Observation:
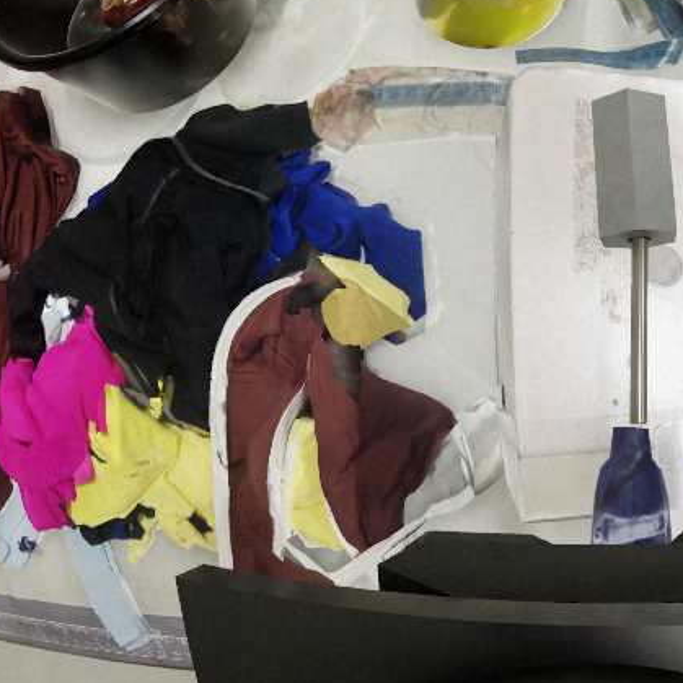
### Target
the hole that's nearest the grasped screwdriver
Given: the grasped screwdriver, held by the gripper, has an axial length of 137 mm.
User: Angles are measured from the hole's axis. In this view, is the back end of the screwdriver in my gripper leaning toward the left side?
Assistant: Yes
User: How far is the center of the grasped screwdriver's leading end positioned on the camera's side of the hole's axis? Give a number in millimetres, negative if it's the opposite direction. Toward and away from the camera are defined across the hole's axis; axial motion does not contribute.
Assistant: 2.4
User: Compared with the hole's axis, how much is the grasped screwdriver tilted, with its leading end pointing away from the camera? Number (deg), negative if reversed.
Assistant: 6
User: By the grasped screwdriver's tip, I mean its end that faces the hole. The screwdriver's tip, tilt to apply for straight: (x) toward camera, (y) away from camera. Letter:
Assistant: x
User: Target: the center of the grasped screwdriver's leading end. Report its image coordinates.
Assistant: [639, 239]
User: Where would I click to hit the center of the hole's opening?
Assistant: [638, 239]
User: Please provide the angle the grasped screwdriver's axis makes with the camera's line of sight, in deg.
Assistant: 71
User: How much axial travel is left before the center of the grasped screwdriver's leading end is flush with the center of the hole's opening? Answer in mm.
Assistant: 0.5 mm
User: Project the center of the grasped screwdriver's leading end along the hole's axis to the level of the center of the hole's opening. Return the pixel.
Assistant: [639, 237]
